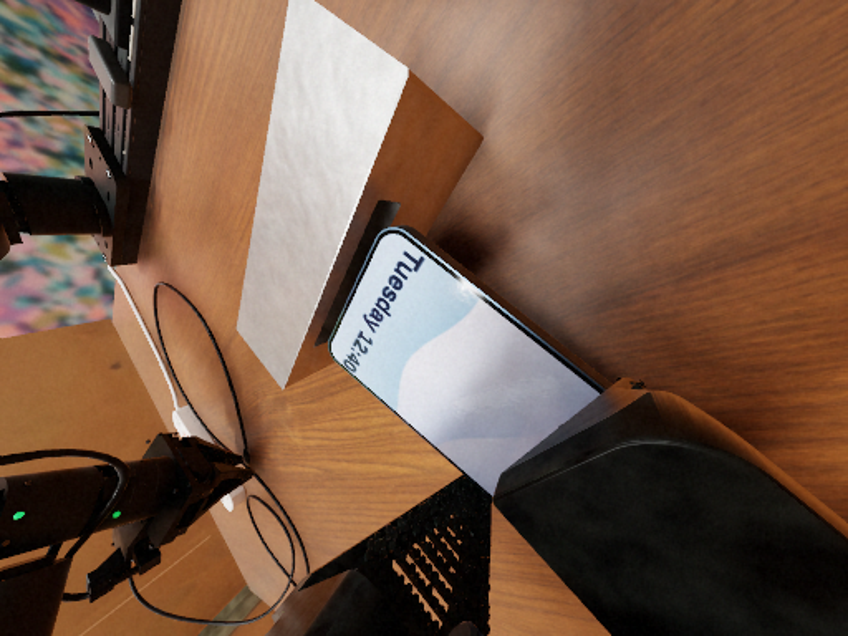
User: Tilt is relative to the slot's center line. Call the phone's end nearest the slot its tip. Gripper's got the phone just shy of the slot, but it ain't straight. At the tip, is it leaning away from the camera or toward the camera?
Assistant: Toward
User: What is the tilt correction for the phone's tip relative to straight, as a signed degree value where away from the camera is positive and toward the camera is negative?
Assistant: +6°
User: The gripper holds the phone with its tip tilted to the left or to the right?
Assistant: The tip is tilted to the left.
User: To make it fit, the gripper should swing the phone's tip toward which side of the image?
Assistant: Right
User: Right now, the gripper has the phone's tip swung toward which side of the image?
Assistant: Left
